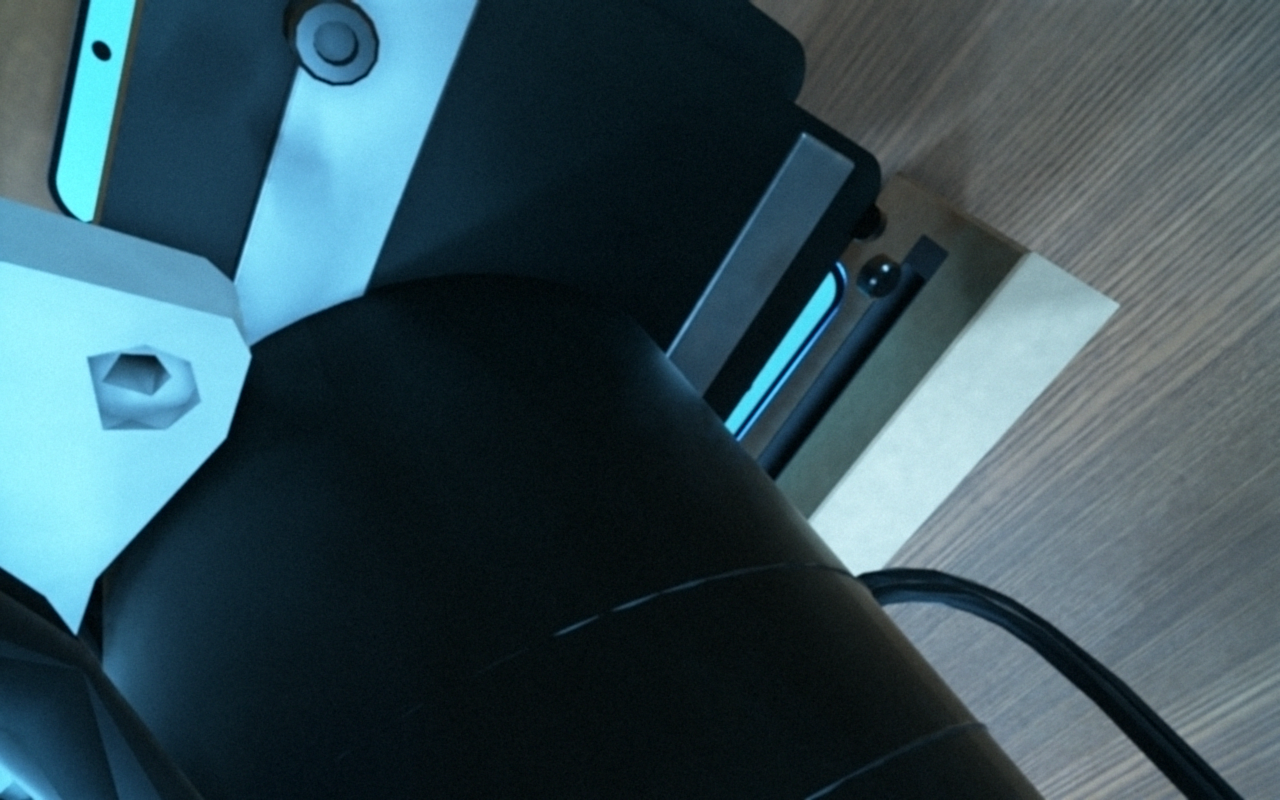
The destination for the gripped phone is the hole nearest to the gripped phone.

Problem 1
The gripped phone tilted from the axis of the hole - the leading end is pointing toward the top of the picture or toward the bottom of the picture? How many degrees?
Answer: down, 3°
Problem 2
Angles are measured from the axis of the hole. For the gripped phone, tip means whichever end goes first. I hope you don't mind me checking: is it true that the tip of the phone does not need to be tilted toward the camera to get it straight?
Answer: Yes
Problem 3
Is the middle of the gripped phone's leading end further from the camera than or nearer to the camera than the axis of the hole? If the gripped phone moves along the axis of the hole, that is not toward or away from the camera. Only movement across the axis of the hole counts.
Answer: further
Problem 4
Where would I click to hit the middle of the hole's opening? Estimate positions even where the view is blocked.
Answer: x=802, y=420
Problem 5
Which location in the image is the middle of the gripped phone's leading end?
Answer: x=761, y=402
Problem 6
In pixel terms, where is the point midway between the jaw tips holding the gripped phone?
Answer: x=287, y=141
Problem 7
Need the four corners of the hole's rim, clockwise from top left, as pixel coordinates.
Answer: x=904, y=261, x=926, y=280, x=714, y=558, x=708, y=527
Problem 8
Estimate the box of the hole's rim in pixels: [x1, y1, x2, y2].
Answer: [708, 261, 926, 558]
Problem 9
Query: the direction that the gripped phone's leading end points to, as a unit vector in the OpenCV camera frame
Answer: [0.86, 0.45, 0.22]
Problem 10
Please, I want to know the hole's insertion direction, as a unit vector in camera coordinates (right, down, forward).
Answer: [0.88, 0.39, 0.27]
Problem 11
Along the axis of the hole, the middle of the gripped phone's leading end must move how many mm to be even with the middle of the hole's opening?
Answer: 3.8 mm
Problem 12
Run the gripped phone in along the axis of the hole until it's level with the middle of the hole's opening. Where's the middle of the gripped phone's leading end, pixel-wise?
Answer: x=775, y=408
